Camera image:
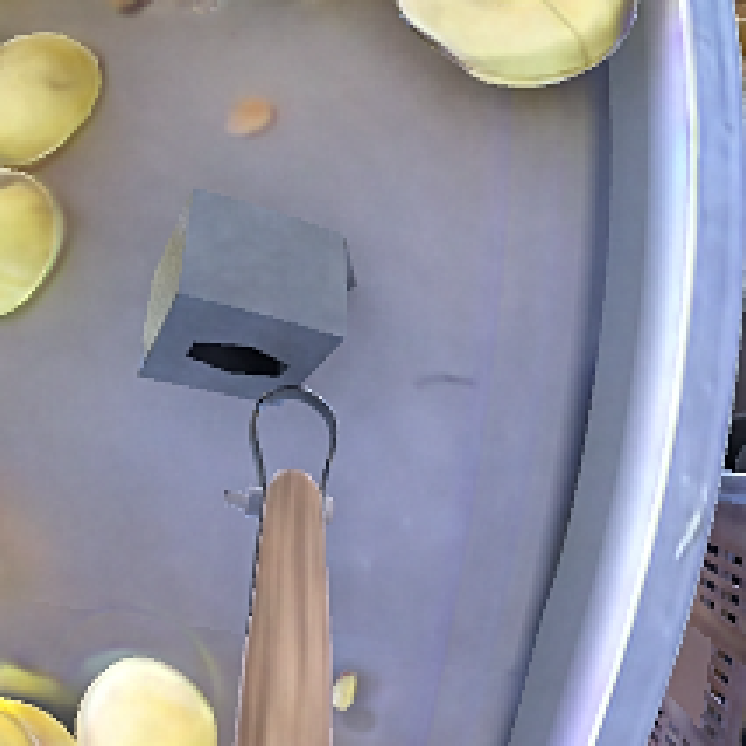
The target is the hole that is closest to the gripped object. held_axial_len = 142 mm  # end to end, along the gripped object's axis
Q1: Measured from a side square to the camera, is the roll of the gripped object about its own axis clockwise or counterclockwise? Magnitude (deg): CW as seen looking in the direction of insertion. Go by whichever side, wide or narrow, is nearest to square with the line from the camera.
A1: 10 degrees clockwise
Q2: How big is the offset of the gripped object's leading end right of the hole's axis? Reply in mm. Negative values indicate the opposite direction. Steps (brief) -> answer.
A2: Leading end at (295, 391), hole at (238, 359)
Gap along the axis ≈ 8.2 mm
Pushed straight in, it lands at (295, 361)
Its miss has a component of 57.8 px right
Scale that way ≈ 4.37 px/mm
Offset = 57.8 / 4.37 = 13.2 mm
Answer: 13.2
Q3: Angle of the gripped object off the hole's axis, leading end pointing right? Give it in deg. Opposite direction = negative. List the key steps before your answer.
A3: Leading end at (295, 391)
50 mm back along its center line: (287, 599)
If it were straight, that would be at (289, 608)
The difference has a component of 3.8 px left
At about 5.1 px/mm, that's 3.8 / 5.1 = 0.7 mm
Its back end leans asin(0.7 / 50) = 1° that way, so its leading end points right
Answer: 1
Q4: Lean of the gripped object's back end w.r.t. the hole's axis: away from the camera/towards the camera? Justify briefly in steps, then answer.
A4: If it were straight, the gripped object would be seen about 59° from end-on
It's seen about 51° from end-on
Its back end leans 59 - 51 = 8° towards the camera, so its leading end points away from the camera
Answer: towards
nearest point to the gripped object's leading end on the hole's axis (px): (236, 389)
